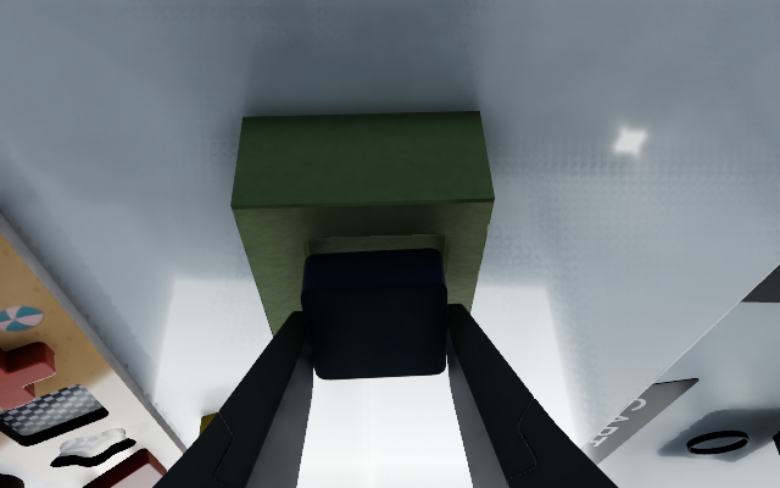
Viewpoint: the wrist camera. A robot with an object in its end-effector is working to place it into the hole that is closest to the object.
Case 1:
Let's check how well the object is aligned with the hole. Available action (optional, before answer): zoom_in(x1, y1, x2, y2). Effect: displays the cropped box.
zoom_in(260, 170, 520, 430)
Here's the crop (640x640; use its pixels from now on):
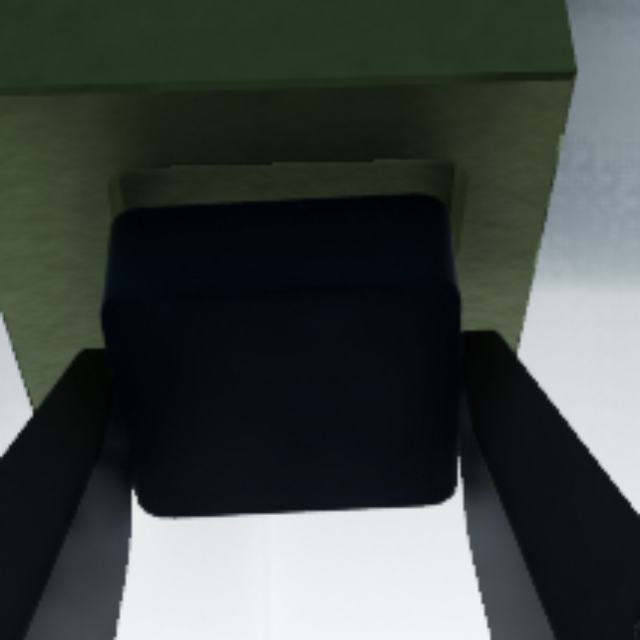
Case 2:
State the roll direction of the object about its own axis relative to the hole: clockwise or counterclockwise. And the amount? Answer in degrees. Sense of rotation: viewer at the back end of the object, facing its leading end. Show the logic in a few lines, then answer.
Across its leading end, its midline runs from (127, 325) to (449, 309)
Matched to the hole, that would run from (126, 320) to (449, 314)
So it's rolled about 2° counterclockwise
Answer: 2° counterclockwise
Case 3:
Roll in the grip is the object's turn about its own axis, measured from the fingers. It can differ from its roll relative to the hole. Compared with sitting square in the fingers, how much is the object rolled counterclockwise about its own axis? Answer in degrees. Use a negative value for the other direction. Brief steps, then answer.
Across its leading end, its midline runs from (127, 325) to (449, 309)
Square in the fingers, that would run from (127, 325) to (449, 309)
So it's rolled about 0°
Answer: 0
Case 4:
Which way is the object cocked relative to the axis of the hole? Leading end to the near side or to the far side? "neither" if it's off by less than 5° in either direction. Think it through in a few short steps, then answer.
If it were straight, the object would be seen about 59° from end-on
It's seen about 46° from end-on
Its back end leans 59 - 46 = 13° to the near side, so its leading end points to the far side
Answer: Far side
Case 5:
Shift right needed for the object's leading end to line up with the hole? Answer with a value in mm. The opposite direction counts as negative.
+0.4
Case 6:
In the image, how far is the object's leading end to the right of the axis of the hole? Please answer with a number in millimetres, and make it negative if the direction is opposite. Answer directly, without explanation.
-0.4
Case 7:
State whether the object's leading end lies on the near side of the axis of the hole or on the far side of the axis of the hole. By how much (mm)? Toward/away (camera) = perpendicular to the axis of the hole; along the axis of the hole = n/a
0.3 mm to the far side
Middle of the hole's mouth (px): (290, 263)
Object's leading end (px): (288, 317)
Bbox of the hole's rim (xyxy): [102, 157, 471, 352]
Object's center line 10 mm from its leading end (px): (289, 395)
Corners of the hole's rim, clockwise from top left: (102, 168), (471, 157), (446, 342), (137, 352)
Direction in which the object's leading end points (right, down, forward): [-0.02, -0.66, 0.75]
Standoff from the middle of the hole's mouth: 6.1 mm
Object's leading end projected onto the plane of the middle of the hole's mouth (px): (286, 265)
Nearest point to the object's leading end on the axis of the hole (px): (291, 315)
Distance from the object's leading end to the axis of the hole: 0.5 mm
